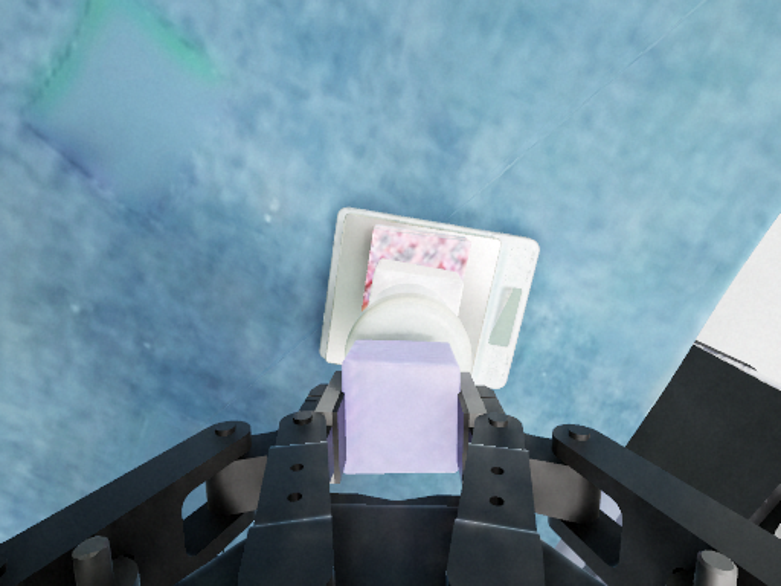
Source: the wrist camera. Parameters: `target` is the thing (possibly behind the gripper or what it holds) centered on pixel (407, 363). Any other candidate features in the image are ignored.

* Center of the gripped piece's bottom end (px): (402, 383)
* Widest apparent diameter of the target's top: 117 px
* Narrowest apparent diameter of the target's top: 108 px
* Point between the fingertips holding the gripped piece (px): (402, 403)
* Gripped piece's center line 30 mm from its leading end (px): (401, 413)
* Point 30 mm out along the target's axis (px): (407, 397)
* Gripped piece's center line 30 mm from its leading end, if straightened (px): (401, 424)
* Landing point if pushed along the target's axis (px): (402, 371)
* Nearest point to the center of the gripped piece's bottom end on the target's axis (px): (407, 376)

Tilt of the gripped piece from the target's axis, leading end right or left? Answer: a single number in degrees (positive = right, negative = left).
0

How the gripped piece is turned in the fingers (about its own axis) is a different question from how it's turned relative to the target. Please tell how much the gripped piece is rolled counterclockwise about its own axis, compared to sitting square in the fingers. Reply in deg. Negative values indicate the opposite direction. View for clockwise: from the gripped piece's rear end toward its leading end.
1

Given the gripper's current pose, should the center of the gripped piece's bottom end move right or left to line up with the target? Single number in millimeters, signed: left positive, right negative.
-2.0

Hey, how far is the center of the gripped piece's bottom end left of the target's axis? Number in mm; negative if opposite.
2.0

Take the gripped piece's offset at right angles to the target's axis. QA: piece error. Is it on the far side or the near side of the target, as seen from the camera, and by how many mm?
Far side, 3.3 mm

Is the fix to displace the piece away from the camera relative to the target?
No

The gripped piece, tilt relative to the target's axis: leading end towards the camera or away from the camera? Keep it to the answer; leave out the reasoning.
Away

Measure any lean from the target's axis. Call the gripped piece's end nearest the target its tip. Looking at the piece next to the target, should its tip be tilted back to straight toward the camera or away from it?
Its tip should be tilted back toward the camera.
